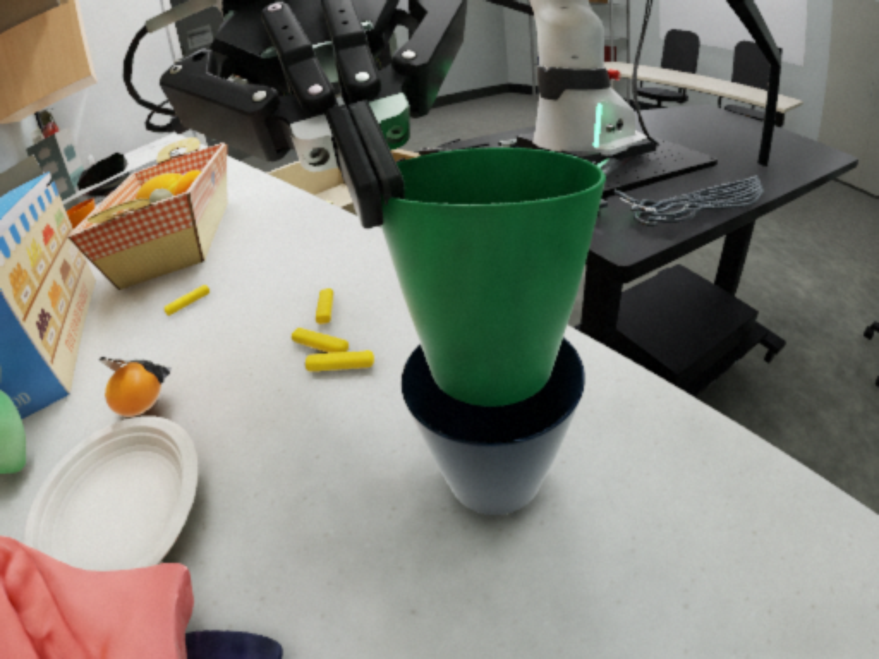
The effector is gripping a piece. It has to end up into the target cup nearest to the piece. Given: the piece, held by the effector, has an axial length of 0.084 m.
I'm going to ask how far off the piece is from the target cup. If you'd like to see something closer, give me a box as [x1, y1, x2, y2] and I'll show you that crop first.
[260, 100, 720, 560]
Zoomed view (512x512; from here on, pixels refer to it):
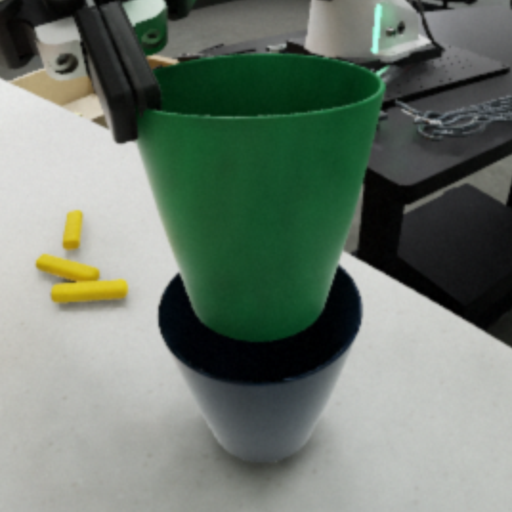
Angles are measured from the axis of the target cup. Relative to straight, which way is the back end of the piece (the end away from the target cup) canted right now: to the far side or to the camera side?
Far side
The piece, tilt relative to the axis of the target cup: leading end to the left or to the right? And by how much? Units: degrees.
1° left
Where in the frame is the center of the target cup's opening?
[260, 302]
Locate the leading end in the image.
[258, 295]
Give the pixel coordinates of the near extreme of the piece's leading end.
[259, 342]
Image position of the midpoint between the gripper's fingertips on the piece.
[139, 122]
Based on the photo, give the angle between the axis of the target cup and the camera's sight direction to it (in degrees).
46
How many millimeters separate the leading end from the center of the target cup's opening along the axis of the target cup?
3.1 mm
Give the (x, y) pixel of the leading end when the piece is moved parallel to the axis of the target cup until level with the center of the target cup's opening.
[258, 301]
